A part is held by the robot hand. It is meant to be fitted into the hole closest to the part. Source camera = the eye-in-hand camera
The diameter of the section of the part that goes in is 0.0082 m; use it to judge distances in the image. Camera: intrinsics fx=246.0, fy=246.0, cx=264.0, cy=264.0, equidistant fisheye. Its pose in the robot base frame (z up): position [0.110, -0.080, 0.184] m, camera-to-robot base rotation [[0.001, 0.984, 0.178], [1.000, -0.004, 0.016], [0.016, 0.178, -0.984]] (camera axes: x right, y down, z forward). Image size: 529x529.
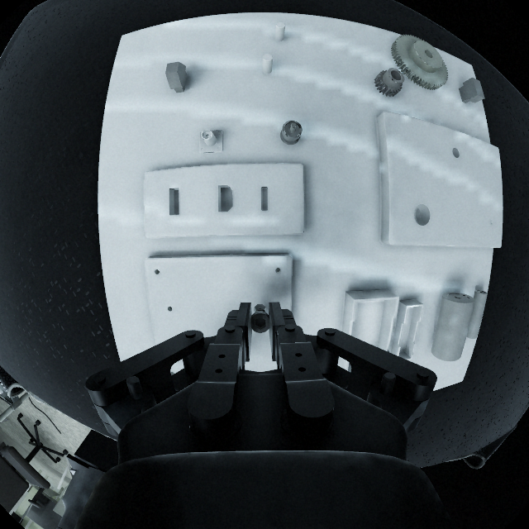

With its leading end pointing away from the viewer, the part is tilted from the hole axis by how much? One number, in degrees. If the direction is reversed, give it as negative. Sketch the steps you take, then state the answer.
If it were straight, the part would be seen about 22° from end-on
It's seen about 12° from end-on
Its tail end leans 22 - 12 = 10° toward the viewer, so its leading end points away from the viewer
So: 10
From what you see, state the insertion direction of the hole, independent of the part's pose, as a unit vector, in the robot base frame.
[0.00, 0.00, -1.00]
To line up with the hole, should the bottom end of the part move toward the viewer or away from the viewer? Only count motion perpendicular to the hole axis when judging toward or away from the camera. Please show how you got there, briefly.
Leading end at (260, 313), hole at (260, 309)
Gap along the axis ≈ 3.3 mm
Pushed straight in, it lands at (260, 312)
Its miss has a component of 2.5 px away from the viewer
Scale that way ≈ 1.26 px/mm
Offset = 2.5 / 1.26 = 2.0 mm
So: Toward
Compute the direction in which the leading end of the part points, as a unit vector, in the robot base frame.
[0.17, 0.00, -0.99]
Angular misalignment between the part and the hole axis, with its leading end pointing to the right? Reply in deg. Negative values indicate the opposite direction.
0
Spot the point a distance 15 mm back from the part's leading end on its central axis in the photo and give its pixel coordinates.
(260, 318)
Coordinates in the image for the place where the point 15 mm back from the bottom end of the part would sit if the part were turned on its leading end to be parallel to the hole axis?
(260, 322)
